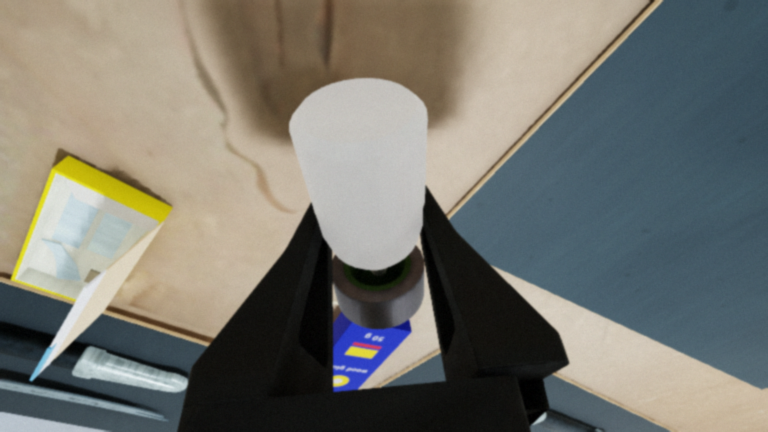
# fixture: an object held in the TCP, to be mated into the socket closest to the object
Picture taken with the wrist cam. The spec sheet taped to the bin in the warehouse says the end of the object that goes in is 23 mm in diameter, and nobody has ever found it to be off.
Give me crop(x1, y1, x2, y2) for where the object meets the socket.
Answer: crop(170, 132, 470, 432)
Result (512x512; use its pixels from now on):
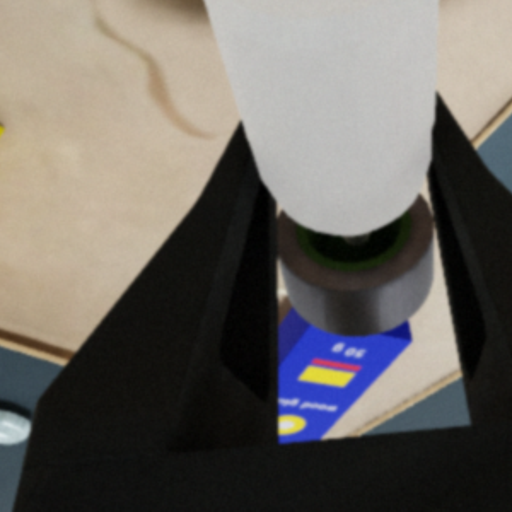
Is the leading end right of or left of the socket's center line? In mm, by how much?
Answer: right, 0.5 mm
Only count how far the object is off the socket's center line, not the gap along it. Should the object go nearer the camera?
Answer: No
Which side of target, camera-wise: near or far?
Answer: Near.
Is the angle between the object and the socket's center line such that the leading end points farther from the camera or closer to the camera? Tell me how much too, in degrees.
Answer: farther, 7 degrees
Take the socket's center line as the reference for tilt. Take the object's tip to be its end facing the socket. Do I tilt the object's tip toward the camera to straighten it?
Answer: Yes.
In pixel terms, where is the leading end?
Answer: (356,234)
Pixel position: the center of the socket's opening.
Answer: (353,224)
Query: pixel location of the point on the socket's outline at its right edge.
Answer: (401,218)
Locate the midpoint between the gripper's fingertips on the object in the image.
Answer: (343,111)
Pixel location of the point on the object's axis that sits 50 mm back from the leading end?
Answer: (338,98)
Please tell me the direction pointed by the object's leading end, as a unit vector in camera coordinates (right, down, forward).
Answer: [0.06, 0.67, 0.74]
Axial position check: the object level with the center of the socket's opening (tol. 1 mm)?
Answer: yes
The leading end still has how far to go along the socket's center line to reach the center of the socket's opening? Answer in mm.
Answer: 0.5 mm
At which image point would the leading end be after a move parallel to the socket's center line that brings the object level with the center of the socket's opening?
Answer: (356,235)
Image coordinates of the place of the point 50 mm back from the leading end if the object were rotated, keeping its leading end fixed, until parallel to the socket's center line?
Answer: (338,79)
